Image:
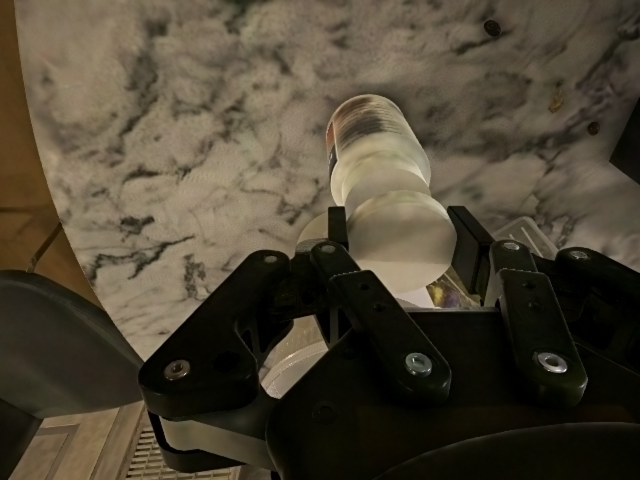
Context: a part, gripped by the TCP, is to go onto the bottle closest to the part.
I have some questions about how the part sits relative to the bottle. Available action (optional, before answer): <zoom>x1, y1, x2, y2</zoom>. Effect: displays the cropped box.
<zoom>280, 140, 470, 330</zoom>
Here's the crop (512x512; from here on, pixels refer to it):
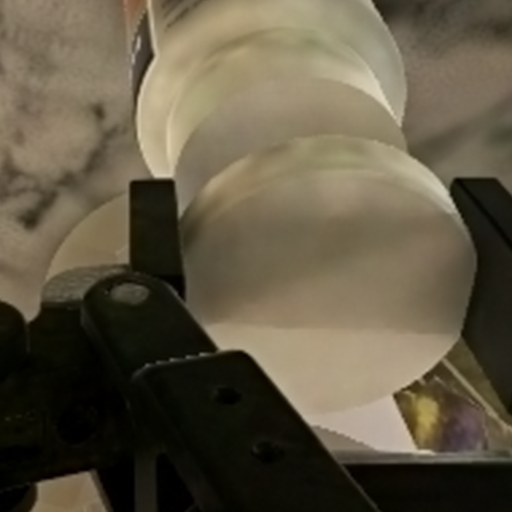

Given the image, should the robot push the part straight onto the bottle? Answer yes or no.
No. Shift the part 3.0 mm closer to the camera. Then push it straight on.

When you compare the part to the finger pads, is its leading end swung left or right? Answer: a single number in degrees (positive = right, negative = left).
-1
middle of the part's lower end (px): [311, 264]
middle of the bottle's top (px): [290, 183]
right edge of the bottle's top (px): [408, 149]
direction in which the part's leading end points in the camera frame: [-0.01, -0.58, 0.82]
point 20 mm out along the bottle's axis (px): [309, 251]
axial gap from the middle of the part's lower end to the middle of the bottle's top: 19.6 mm
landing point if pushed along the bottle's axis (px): [292, 197]
